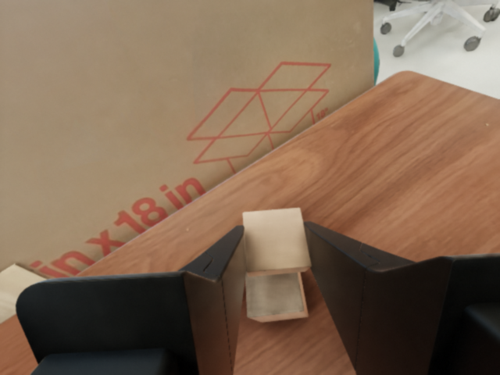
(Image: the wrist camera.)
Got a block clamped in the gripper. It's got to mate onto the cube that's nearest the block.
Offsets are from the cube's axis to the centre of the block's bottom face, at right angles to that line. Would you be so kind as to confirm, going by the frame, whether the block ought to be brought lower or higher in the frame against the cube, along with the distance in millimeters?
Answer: Lower, 16.0 mm
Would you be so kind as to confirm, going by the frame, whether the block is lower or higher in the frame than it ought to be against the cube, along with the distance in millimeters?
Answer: Higher, 16.0 mm
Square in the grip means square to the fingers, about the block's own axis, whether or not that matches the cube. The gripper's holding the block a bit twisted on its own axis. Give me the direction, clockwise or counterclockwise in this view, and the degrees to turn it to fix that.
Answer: Clockwise, 2°
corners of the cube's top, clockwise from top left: [244, 259], [293, 251], [304, 312], [246, 317]
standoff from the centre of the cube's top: 10.4 mm
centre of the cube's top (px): [271, 283]
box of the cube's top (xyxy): [244, 251, 304, 317]
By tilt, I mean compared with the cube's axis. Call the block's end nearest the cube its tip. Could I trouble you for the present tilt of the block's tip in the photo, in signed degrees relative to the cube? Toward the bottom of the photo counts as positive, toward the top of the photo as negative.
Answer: -6°
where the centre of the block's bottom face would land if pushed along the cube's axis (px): [276, 252]
